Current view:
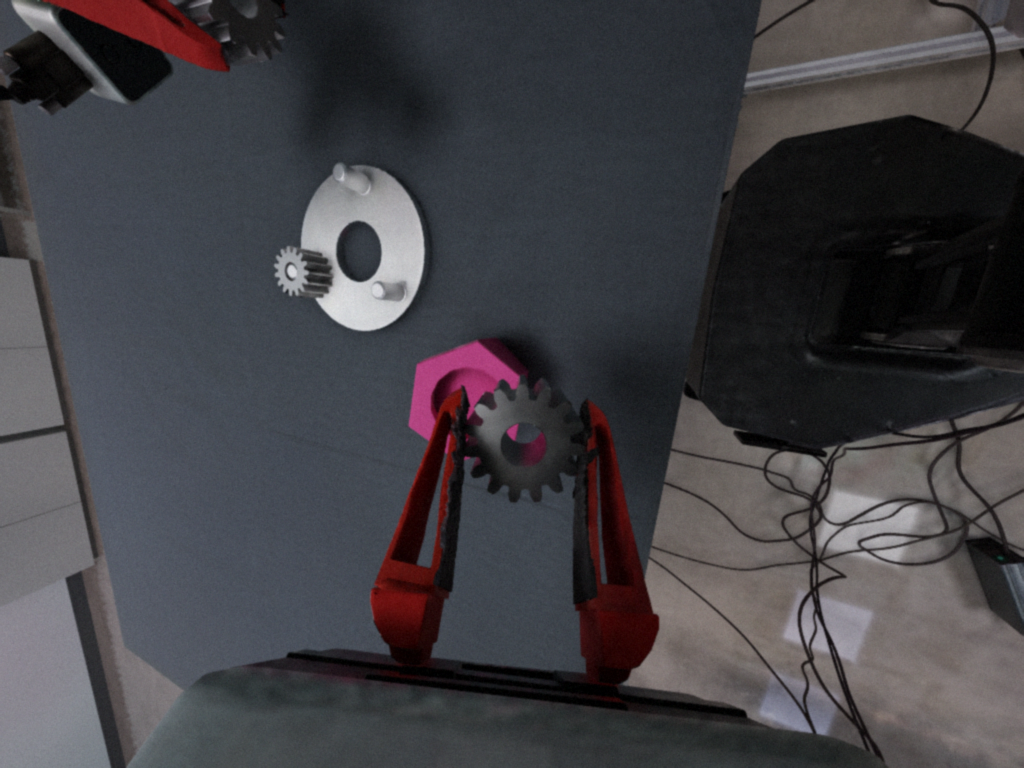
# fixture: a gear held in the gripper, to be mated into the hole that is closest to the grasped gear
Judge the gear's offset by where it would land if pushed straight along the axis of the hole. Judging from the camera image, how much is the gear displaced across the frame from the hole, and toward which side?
23.7 mm toward the right
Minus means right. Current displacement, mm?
-23.7 mm
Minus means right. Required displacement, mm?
23.7 mm
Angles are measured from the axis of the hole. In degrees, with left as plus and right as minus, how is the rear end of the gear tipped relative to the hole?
+8.8°
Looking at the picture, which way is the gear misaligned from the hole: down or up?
Up
